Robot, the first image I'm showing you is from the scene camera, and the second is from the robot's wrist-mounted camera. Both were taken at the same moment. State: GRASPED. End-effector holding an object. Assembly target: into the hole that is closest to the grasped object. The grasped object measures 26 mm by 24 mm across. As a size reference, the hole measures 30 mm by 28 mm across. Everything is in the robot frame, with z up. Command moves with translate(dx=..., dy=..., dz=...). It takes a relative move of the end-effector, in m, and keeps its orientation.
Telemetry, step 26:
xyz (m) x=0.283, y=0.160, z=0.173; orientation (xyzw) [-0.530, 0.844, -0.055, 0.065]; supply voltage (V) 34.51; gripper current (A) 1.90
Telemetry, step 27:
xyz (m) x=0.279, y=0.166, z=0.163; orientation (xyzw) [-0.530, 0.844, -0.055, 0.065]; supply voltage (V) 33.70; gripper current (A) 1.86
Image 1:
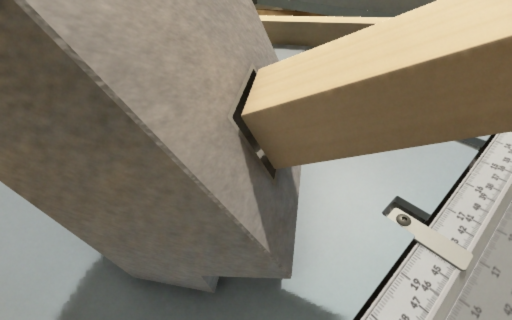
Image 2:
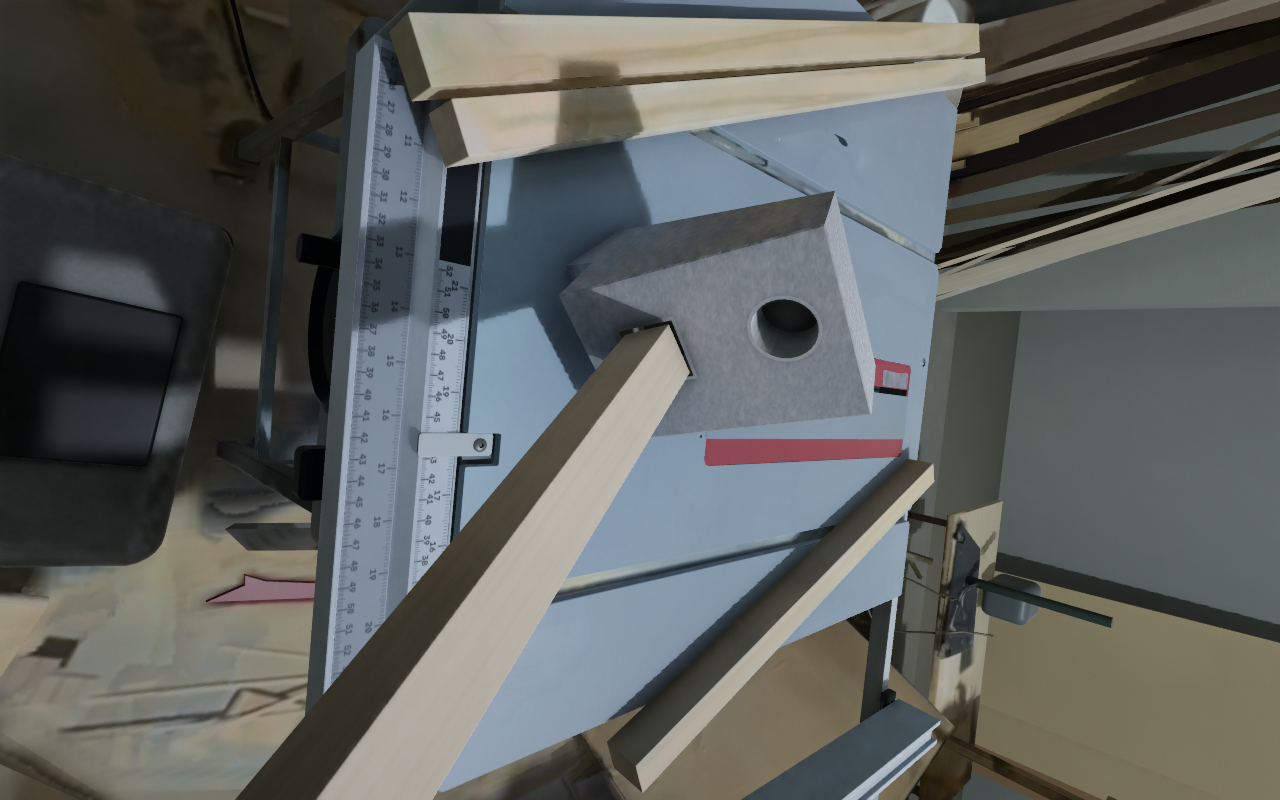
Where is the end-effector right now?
x=0.279, y=0.166, z=0.163
